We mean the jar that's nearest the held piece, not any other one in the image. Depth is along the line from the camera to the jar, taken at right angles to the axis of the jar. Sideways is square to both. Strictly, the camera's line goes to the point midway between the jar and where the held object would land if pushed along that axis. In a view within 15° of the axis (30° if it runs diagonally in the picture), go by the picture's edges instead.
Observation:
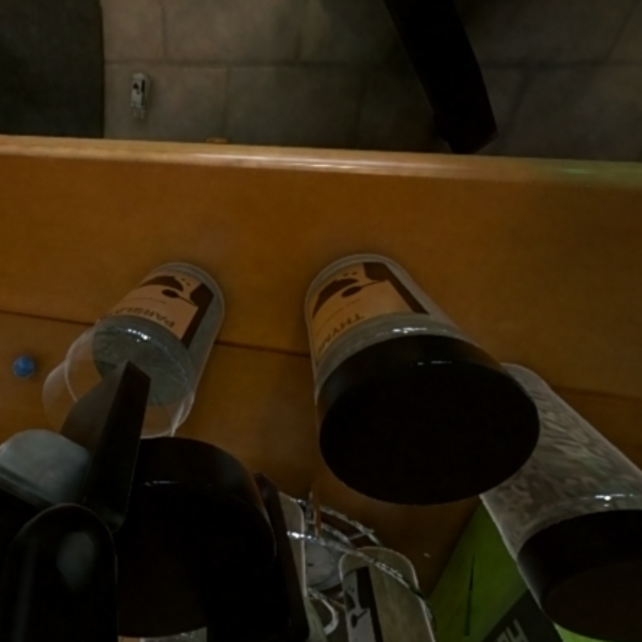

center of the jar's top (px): (125,390)
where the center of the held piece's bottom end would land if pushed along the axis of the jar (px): (198,408)
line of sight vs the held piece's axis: 49°
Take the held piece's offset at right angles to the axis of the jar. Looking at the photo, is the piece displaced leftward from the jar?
No
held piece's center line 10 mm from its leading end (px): (163,559)
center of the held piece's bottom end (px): (161,517)
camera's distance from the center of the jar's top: 11.4 cm
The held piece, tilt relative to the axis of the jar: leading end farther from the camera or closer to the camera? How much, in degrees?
farther, 14°
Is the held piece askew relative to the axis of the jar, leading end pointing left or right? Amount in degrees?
left, 14°
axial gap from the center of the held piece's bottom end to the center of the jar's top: 38.7 mm
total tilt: 20°
